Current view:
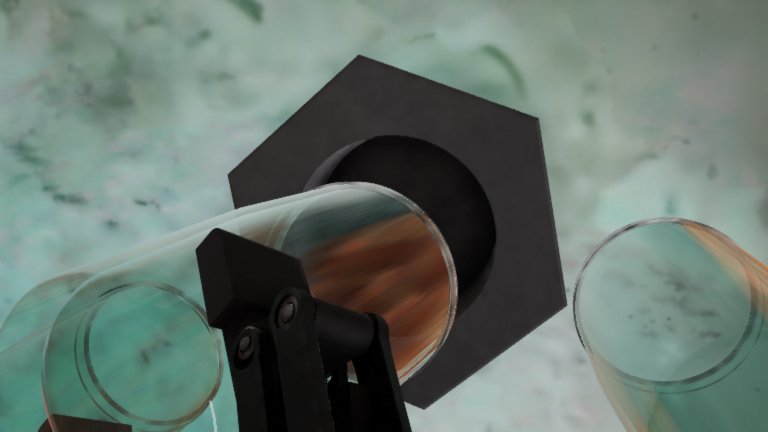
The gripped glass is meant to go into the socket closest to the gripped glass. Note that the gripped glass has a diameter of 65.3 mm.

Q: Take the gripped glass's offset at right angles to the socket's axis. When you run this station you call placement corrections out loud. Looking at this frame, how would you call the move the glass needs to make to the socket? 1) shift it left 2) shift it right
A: 2
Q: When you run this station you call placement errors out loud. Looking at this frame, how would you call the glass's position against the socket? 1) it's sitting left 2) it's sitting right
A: 1
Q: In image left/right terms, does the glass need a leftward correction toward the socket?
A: No
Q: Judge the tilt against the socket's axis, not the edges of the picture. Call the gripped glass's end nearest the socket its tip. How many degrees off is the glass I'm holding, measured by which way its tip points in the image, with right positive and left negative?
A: 13°
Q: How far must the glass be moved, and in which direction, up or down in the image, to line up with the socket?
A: 13 mm up
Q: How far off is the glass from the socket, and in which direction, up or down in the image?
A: 13 mm down
